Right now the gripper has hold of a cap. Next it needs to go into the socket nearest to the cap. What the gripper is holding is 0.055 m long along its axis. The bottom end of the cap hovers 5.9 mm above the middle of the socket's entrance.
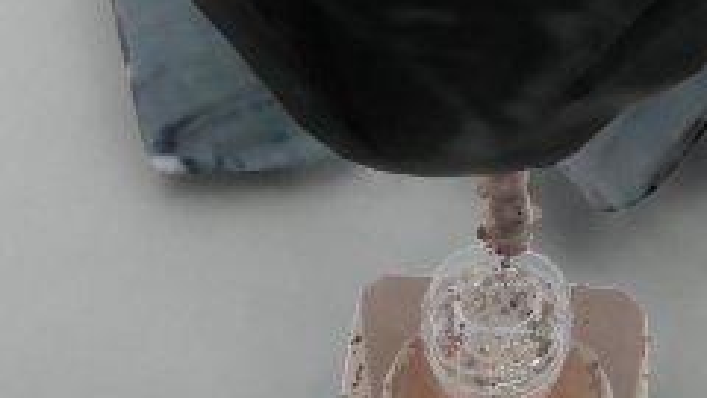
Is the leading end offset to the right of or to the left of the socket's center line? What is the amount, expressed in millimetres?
Right, 0.6 mm
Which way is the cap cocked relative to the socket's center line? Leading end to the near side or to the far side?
Far side
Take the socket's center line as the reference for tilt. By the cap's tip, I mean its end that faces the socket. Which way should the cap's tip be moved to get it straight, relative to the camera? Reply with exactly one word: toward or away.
toward
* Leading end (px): (506, 240)
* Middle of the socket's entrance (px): (497, 292)
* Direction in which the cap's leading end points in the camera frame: [-0.01, 0.42, 0.91]
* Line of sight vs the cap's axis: 28 degrees
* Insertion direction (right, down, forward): [-0.07, 0.57, 0.82]
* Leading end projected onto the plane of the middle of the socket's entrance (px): (504, 287)
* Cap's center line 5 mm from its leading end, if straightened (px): (508, 196)
